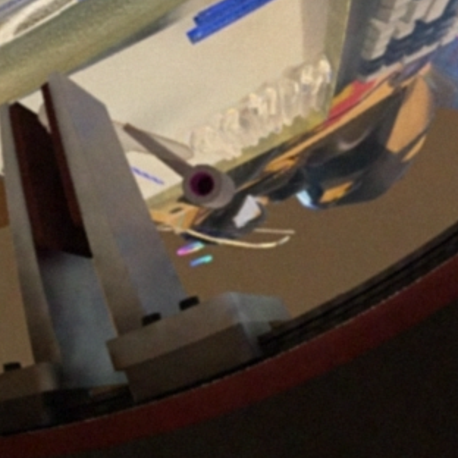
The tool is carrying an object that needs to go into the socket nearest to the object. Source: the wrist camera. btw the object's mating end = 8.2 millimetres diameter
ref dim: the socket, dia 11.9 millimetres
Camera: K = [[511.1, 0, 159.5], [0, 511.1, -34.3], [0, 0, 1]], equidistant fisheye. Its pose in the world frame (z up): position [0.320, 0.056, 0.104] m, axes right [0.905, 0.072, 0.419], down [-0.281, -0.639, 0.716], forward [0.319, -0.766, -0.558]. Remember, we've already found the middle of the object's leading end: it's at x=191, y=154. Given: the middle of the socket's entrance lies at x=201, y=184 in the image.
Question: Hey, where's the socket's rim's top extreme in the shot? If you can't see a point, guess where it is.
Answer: x=201, y=173
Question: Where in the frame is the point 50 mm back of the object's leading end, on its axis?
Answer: x=153, y=144
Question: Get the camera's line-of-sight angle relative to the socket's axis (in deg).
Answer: 13°
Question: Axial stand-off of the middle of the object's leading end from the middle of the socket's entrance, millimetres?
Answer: Hard to tell from nearly end-on: about 0 to 21 mm. A side view would help.
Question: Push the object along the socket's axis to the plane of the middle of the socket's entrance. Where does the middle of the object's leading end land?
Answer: x=198, y=159
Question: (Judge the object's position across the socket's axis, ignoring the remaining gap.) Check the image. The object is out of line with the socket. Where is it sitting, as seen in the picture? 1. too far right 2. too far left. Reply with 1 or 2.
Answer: 2
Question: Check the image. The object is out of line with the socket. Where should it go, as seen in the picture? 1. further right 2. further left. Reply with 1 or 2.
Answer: 1
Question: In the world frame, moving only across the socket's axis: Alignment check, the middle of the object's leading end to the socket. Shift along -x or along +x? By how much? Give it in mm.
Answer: -x, 4.2 mm
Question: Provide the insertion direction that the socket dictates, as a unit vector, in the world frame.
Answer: [0.40, -0.92, 0.00]
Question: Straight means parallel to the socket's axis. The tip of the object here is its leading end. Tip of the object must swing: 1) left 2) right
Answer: 1
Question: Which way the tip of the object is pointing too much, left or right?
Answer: It points too much to the right.
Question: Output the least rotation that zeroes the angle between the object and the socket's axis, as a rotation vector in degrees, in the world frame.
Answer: [-1, 0, -5]
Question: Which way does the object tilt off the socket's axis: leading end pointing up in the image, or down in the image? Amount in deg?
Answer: Up, 3°
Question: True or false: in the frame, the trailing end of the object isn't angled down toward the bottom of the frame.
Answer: False
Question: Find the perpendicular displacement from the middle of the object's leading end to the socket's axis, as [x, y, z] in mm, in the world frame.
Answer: [-4.2, -1.8, 12.9]
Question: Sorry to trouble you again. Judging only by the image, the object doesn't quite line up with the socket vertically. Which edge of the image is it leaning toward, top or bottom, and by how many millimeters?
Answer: Top, 13.6 mm
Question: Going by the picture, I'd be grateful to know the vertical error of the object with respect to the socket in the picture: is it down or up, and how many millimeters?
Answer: Up, 13.6 mm
